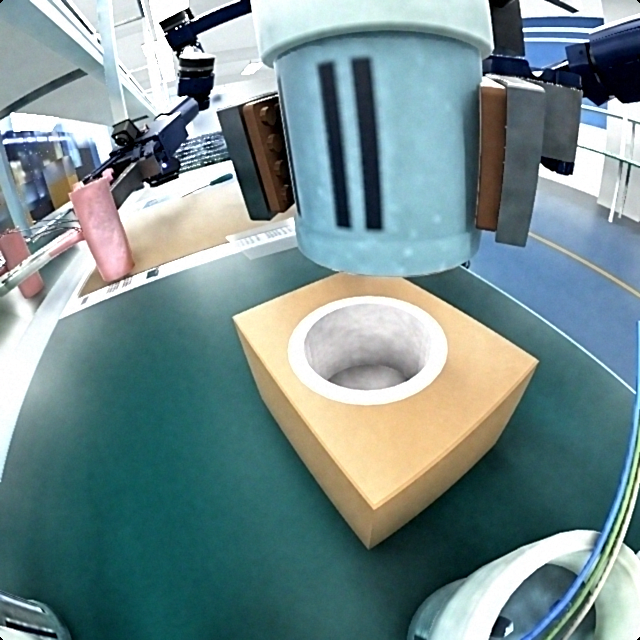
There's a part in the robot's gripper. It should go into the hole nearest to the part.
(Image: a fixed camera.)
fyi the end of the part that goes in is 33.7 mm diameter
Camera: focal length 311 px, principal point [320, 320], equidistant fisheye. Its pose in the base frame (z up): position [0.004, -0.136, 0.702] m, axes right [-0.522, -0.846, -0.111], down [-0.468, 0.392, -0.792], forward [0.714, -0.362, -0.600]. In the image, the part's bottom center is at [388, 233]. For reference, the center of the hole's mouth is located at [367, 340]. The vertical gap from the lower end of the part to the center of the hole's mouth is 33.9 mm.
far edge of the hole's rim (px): [368, 303]
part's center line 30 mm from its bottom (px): [378, 67]
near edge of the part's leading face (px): [394, 280]

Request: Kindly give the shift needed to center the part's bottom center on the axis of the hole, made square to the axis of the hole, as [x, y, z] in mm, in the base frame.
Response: [10.0, -2.0, 0.0]

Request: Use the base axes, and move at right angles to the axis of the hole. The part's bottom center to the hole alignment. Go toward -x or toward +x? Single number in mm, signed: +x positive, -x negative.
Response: 10

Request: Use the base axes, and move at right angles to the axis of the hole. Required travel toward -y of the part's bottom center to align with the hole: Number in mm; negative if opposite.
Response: 2

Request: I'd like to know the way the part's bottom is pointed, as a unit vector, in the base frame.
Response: [0.00, -0.01, -1.00]

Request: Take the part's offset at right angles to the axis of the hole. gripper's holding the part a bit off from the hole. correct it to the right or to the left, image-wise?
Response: to the left

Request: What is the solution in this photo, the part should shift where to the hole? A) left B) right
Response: A

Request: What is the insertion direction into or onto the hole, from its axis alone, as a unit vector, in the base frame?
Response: [0.00, 0.00, -1.00]
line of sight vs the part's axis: 68 deg
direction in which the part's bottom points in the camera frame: [0.12, 0.79, 0.60]
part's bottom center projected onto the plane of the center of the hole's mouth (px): [386, 364]

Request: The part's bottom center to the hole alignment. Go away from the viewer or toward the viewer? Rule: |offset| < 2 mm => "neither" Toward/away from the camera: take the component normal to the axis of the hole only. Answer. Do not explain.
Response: away
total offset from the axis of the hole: 10 mm
